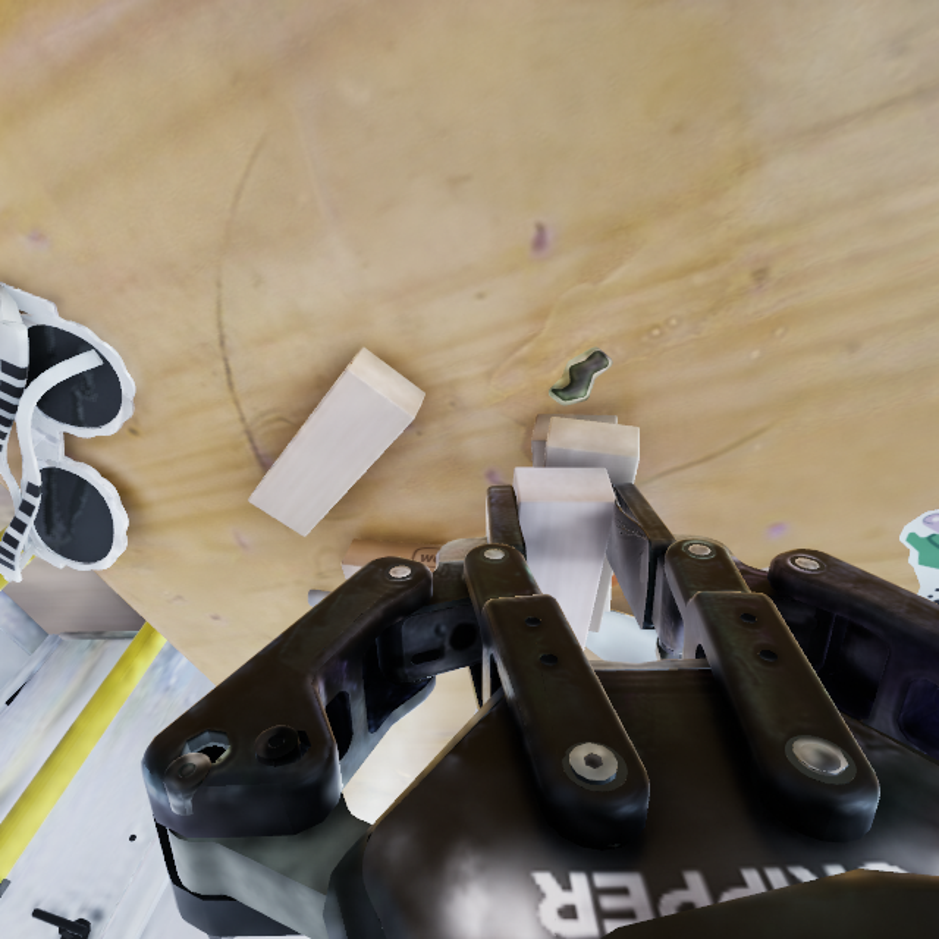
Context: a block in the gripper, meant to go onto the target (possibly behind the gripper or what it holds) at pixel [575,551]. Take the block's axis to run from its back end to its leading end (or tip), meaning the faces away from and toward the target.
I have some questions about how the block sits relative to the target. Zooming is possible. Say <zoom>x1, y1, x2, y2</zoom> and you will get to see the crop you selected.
<zoom>350, 400, 660, 710</zoom>
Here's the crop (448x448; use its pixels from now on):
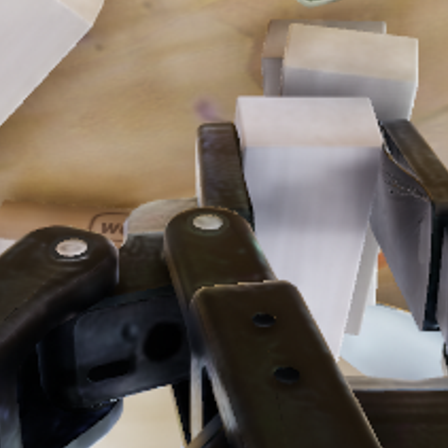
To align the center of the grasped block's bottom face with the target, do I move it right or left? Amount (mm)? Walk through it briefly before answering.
Leading end at [282, 239], target at [325, 217]
Gap along the axis ≈ 4.4 mm
Pushed straight on, it lands at [284, 224]
Its miss has a component of 39.7 px left
Scale that way ≈ 4.85 px/mm
Offset = 39.7 / 4.85 = 8.2 mm
=> 8.2 mm right
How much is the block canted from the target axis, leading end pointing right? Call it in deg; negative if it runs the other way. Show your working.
Leading end at [282, 239]
10 mm back along its center line: [288, 276]
If it were straight, that would be at [277, 276]
The difference has a component of 11.5 px right
At about 5.08 px/mm, that's 11.5 / 5.08 = 2.3 mm
Its back end leans asin(2.3 / 10) = 13° that way, so its leading end points left
=> -13
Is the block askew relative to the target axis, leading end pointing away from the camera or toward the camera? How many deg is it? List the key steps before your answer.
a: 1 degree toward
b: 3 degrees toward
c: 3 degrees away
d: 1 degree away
If it were straight, the block would be seen about 48° from end-on
It's seen about 47° from end-on
Its back end leans 48 - 47 = 1° toward the camera, so its leading end points away from the camera
=> d
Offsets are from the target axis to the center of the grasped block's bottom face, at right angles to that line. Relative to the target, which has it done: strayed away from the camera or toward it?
away
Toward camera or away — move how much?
3.6 mm toward the camera.
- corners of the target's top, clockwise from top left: [280, 63], [420, 81], [360, 338], [253, 320]
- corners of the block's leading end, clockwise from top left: [236, 94], [369, 95], [318, 352], [213, 353]
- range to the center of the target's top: 19.3 cm
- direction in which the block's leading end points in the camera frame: [-0.03, -0.61, 0.79]
